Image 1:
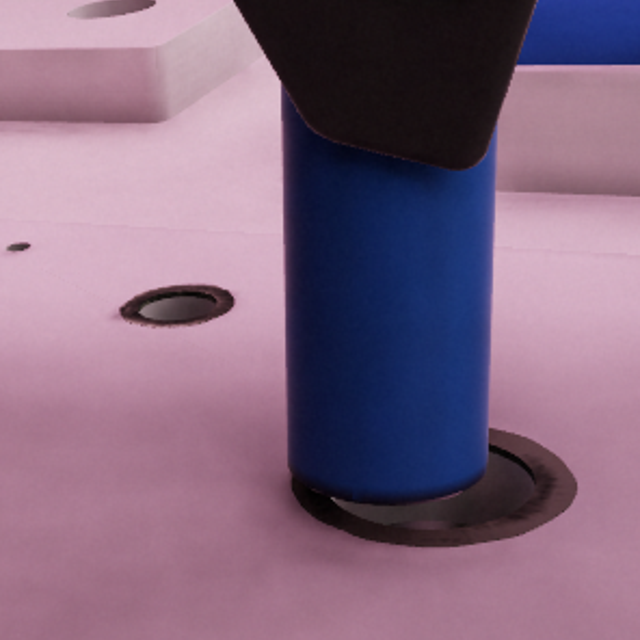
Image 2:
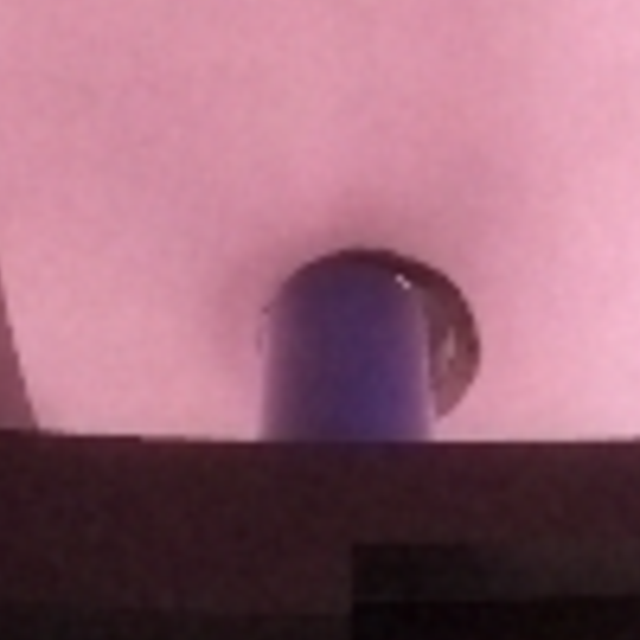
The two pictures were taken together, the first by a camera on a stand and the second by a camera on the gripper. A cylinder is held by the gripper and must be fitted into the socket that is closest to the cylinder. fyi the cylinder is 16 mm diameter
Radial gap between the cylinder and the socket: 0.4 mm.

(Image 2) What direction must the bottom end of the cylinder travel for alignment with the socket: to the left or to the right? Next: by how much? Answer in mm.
3 mm right

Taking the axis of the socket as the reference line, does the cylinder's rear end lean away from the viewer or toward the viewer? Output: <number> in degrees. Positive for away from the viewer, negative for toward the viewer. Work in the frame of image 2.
0.9

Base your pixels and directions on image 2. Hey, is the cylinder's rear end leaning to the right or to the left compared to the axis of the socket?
right

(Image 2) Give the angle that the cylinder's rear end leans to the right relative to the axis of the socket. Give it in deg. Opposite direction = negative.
4.1

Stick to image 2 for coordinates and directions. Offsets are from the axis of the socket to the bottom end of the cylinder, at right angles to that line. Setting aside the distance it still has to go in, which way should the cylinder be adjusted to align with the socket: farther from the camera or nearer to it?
Farther

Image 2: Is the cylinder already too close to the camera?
Yes
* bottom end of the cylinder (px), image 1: (385, 467)
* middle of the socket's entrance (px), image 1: (427, 480)
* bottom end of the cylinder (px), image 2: (344, 328)
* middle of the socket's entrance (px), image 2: (370, 345)
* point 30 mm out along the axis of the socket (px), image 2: (351, 501)
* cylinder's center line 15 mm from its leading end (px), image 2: (345, 404)
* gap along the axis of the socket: 2 mm
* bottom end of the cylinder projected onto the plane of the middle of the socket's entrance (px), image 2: (345, 317)
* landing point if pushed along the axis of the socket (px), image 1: (386, 491)
